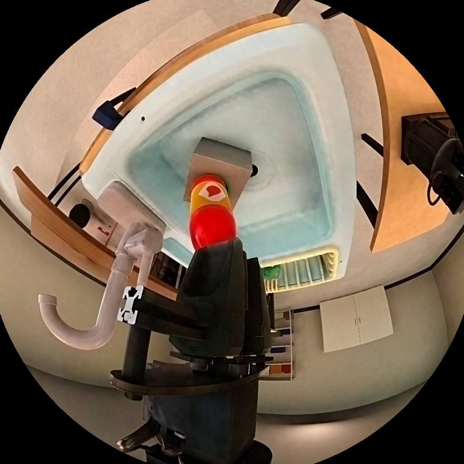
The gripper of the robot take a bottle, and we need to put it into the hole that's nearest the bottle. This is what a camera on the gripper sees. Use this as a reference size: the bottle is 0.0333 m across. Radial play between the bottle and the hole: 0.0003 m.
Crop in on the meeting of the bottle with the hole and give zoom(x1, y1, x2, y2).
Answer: zoom(110, 120, 260, 270)
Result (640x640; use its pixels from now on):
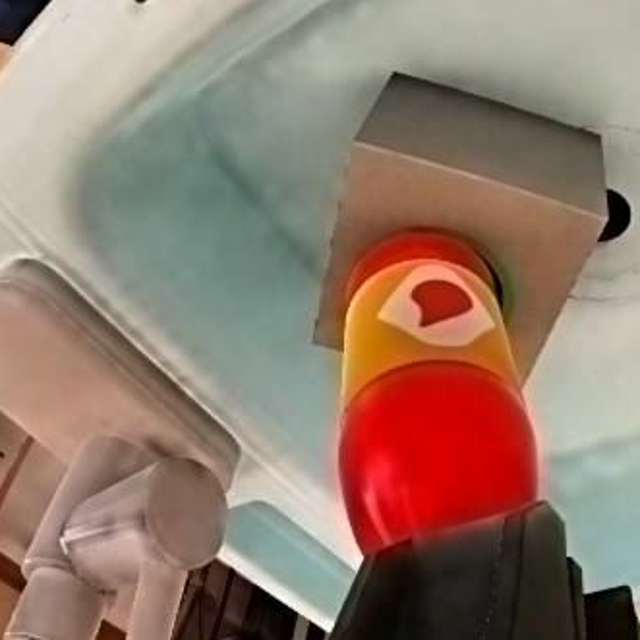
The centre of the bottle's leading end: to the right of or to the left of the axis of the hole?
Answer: Left
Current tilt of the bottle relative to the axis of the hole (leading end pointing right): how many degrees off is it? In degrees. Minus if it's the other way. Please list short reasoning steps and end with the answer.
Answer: Leading end at (420, 297)
50 mm back along its center line: (436, 443)
If it were straight, that would be at (379, 470)
The difference has a component of 49.1 px right
At about 5.74 px/mm, that's 49.1 / 5.74 = 8.6 mm
Its back end leans asin(8.6 / 50) = 10° that way, so its leading end points left
Final answer: -10
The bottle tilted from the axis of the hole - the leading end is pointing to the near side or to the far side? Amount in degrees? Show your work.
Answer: Leading end at (420, 297)
50 mm back along its center line: (436, 443)
If it were straight, that would be at (379, 470)
The difference has a component of 31.9 px to the near side
At about 3.61 px/mm, that's 31.9 / 3.61 = 8.8 mm
Its back end leans asin(8.8 / 50) = 10° that way, so its leading end points to the far side
Final answer: 10° to the far side
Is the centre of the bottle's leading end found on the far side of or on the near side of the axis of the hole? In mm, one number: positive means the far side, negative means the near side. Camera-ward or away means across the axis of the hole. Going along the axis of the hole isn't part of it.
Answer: -2.9
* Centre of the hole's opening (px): (430, 296)
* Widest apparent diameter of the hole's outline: 145 px
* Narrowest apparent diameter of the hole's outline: 113 px
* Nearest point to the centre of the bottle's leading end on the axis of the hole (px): (427, 309)
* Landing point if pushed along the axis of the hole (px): (423, 284)
